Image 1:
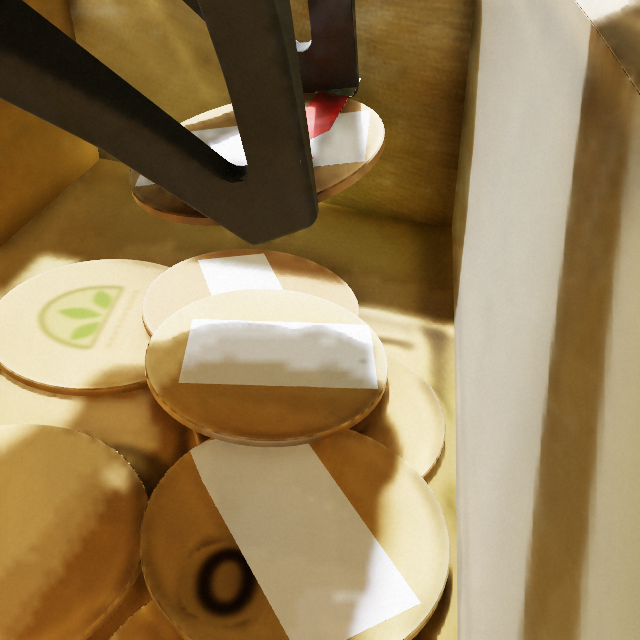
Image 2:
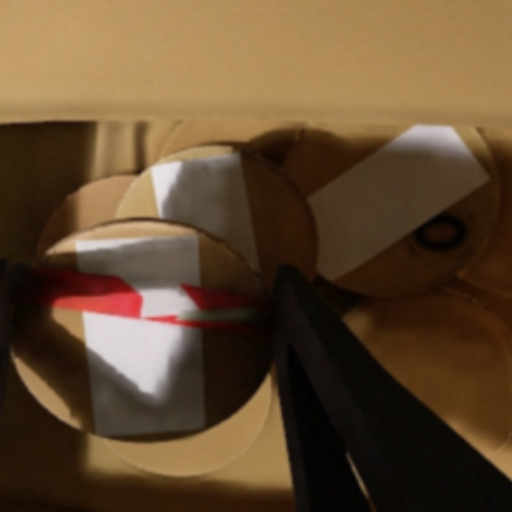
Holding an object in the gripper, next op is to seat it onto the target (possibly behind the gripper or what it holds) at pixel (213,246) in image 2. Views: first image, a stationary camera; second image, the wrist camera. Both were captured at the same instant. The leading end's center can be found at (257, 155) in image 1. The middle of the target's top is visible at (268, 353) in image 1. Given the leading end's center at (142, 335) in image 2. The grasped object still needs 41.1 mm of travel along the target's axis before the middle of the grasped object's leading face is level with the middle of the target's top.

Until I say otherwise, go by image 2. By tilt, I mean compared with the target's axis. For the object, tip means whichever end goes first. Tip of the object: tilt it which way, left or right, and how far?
6° to the right
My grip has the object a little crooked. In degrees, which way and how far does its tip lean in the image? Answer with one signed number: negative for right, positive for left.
6°
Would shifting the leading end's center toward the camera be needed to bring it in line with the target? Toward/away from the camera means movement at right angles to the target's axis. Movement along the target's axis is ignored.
Yes
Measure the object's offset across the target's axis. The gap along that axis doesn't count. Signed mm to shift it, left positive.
-15.6 mm
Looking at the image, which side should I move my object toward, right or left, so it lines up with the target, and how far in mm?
Right, 15.6 mm
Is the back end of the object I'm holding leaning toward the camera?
No.
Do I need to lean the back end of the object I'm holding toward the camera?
Yes.
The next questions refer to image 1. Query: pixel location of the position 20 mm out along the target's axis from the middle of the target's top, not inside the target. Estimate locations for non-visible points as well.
(271, 280)
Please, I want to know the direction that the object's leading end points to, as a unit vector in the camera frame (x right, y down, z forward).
[0.17, 0.77, 0.62]
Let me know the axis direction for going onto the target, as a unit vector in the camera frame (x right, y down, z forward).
[-0.08, 0.81, 0.58]
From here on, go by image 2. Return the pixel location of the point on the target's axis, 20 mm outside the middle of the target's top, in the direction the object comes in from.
(215, 271)
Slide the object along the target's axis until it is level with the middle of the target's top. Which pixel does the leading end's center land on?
(154, 270)
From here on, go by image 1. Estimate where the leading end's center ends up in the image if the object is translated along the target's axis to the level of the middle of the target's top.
(252, 310)
